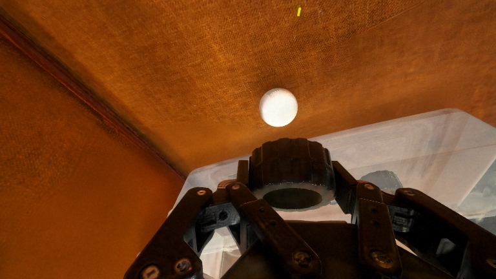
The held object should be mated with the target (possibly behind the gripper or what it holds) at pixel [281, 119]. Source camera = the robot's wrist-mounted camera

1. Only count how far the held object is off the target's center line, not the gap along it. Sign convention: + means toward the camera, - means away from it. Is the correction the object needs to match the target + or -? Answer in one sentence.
The correction is +.

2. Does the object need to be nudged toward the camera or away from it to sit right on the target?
Toward it

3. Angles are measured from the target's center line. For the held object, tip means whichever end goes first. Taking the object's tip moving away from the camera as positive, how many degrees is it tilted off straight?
-5°

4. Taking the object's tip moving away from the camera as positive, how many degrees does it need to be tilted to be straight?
5°

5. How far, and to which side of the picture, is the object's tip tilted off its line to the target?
8° to the right

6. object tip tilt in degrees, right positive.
8

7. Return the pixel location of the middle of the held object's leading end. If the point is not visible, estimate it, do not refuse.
[288, 160]

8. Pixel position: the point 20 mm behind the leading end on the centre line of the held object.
[290, 184]

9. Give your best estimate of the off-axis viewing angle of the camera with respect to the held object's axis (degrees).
59

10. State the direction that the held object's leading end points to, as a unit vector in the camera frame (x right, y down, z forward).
[0.05, -0.81, 0.59]

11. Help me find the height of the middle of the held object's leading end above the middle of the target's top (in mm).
43

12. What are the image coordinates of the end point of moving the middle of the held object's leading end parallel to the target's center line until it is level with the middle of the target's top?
[279, 123]

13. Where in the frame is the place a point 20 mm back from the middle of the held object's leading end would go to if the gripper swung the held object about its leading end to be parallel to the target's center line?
[294, 182]
